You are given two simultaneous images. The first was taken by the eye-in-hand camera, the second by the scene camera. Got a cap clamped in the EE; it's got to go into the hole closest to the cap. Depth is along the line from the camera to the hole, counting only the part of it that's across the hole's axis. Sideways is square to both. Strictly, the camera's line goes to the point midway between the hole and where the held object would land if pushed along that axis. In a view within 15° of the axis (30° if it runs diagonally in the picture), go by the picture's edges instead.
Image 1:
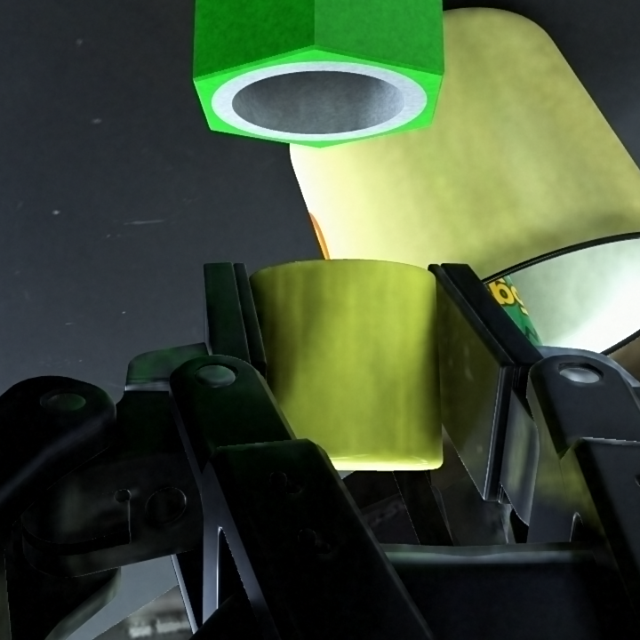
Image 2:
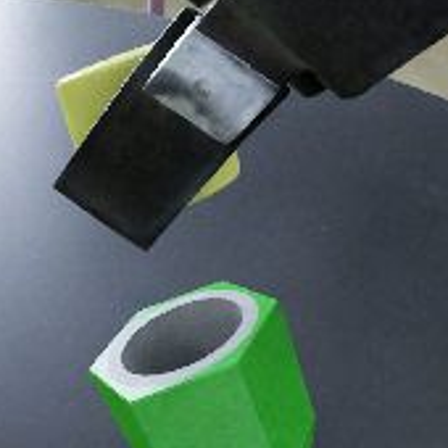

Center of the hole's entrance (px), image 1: [317, 105]
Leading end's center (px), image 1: [340, 279]
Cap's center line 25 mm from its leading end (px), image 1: [343, 435]
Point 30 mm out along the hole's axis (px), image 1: [317, 266]
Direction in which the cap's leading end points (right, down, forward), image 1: [0.03, -0.96, 0.28]
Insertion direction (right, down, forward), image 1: [0.04, -0.96, 0.26]
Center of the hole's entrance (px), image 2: [180, 333]
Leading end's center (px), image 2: [169, 191]
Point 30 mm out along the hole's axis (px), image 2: [136, 218]
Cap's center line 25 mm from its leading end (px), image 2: [135, 75]
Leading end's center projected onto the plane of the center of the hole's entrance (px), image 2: [217, 329]
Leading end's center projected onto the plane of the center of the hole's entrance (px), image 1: [339, 85]

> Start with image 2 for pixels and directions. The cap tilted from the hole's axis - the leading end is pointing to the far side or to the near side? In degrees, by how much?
Far side, 1°

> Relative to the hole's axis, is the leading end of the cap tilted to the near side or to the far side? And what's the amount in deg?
Far side, 1°

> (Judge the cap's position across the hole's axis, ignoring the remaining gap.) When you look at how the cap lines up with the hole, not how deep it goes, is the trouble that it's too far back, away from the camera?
No

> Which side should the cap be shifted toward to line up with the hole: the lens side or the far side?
the far side
